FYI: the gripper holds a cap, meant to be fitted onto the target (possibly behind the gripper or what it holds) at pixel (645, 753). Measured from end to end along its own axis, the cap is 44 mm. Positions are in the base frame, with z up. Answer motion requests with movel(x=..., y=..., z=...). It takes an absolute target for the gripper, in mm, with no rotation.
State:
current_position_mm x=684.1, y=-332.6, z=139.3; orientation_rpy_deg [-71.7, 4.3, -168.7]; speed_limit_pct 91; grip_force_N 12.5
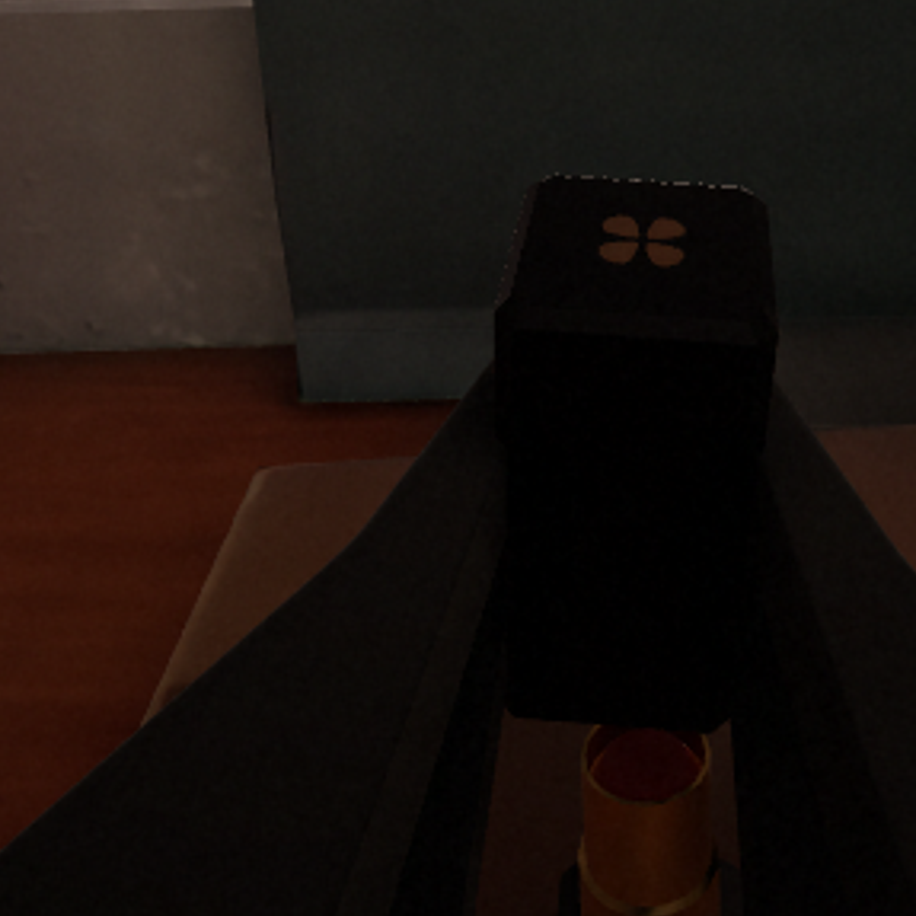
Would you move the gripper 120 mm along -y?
movel(x=684.1, y=-452.6, z=139.3)

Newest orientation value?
[-71.7, 4.3, -168.7]

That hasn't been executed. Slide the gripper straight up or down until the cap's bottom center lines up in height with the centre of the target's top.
movel(x=684.1, y=-332.6, z=122.0)
